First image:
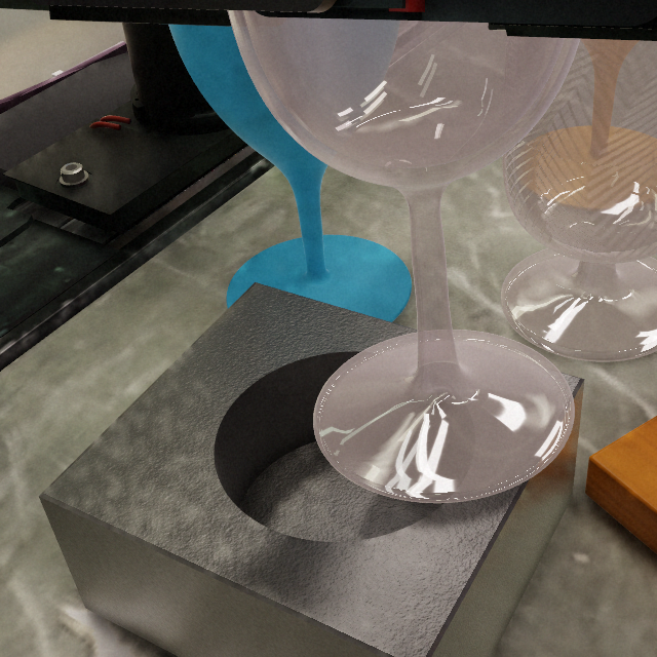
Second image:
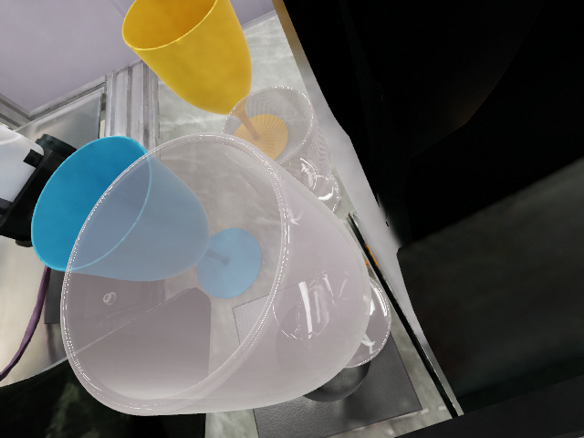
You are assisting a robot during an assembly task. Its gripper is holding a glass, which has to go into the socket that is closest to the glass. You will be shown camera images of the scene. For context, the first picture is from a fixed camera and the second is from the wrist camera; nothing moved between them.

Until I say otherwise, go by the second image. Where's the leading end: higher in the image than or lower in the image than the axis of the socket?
higher

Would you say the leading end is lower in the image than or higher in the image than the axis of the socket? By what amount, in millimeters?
higher, 21 mm

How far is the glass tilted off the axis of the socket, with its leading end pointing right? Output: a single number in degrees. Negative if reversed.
5

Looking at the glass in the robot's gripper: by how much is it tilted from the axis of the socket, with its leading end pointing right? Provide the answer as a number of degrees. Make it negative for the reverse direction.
5

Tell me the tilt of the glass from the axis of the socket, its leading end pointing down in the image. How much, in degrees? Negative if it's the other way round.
1

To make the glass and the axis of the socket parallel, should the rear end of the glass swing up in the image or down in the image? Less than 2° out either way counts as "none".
none
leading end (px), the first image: (441, 412)
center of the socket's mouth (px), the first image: (343, 436)
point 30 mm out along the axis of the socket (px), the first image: (333, 351)
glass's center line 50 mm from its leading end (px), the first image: (428, 249)
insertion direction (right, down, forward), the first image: [0.09, 0.77, 0.63]
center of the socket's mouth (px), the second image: (321, 346)
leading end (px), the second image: (341, 314)
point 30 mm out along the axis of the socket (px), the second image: (311, 347)
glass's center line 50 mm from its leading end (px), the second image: (321, 307)
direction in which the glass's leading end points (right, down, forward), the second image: [0.37, 0.36, 0.86]
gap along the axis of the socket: 5 mm
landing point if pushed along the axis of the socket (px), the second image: (342, 315)
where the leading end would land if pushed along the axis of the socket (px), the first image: (441, 425)
